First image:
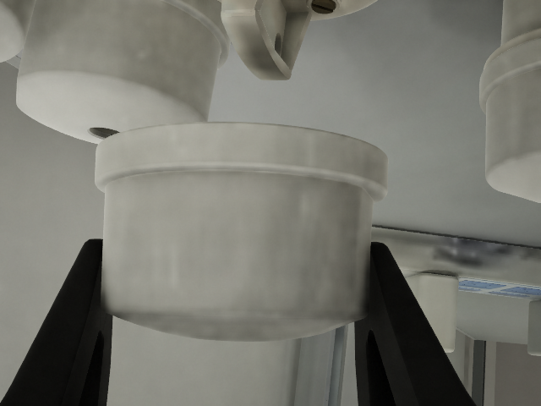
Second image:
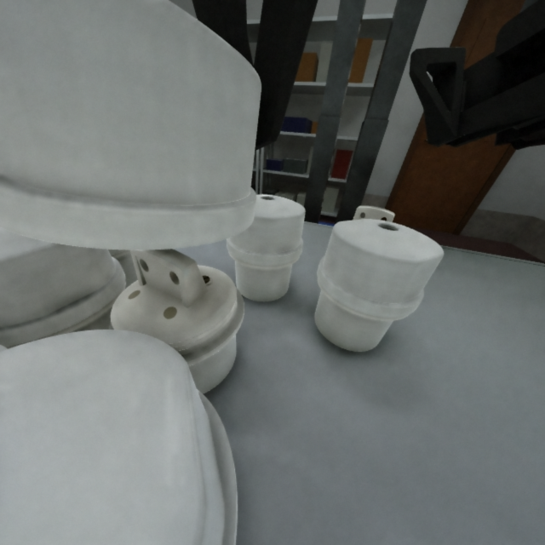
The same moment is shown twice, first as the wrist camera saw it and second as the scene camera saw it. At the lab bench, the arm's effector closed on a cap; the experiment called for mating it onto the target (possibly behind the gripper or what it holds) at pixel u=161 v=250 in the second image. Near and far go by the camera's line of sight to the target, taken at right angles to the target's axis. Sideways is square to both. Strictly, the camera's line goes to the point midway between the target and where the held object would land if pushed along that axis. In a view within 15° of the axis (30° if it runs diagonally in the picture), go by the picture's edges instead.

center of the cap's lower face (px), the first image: (243, 160)
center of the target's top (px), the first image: (257, 61)
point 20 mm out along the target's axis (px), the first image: (243, 170)
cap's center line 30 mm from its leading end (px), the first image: (237, 332)
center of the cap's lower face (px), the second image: (152, 200)
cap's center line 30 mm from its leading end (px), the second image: (127, 14)
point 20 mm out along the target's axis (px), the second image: (142, 181)
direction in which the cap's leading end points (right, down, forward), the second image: [-0.20, 0.82, 0.54]
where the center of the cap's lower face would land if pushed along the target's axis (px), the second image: (168, 258)
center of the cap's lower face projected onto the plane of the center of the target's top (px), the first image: (255, 74)
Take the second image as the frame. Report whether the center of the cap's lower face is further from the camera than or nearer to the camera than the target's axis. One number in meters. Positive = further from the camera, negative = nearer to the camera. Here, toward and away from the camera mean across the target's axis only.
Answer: -0.0056
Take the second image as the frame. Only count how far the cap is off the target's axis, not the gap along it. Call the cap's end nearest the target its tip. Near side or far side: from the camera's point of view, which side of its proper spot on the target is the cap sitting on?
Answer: Near side
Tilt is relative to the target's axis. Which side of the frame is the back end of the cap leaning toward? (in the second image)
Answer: Right
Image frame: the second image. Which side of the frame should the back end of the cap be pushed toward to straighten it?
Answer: Left
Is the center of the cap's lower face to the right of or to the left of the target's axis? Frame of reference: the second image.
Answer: right
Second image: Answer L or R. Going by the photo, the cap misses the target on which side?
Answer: R
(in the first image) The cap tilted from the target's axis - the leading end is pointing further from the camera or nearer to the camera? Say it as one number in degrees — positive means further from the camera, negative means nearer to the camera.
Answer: -5
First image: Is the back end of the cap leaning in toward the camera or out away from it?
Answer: away
